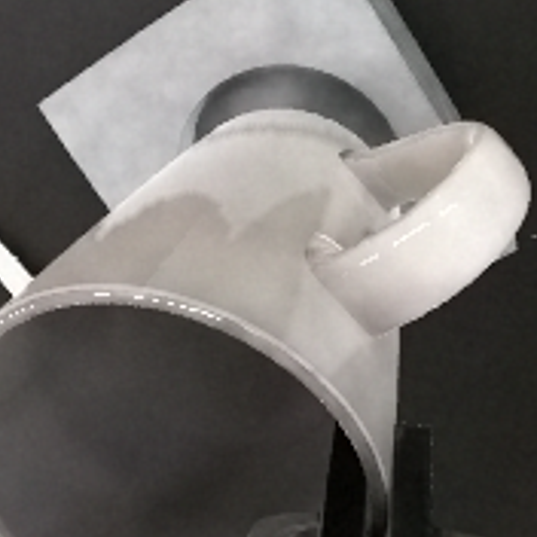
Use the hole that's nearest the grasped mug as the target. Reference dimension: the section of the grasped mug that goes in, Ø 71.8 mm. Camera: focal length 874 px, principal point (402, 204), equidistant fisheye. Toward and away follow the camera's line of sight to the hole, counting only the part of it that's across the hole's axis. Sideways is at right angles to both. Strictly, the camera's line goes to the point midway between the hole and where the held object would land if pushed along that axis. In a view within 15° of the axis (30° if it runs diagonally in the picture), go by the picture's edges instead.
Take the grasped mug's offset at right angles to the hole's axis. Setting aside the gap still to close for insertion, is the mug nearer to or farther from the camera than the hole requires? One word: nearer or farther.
farther
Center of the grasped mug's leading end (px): (288, 215)
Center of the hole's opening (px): (288, 179)
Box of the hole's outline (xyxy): [176, 64, 406, 284]
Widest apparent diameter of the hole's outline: 235 px
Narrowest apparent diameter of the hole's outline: 214 px
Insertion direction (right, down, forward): [0.07, -0.38, 0.92]
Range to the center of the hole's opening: 27.2 cm
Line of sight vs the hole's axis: 24 degrees
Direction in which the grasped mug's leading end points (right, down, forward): [0.08, -0.38, 0.92]
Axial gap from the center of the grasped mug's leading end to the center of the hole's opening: 8.5 mm
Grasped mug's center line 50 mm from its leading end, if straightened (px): (251, 293)
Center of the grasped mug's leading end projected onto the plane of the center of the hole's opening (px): (293, 204)
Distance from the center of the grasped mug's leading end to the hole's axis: 8.5 mm
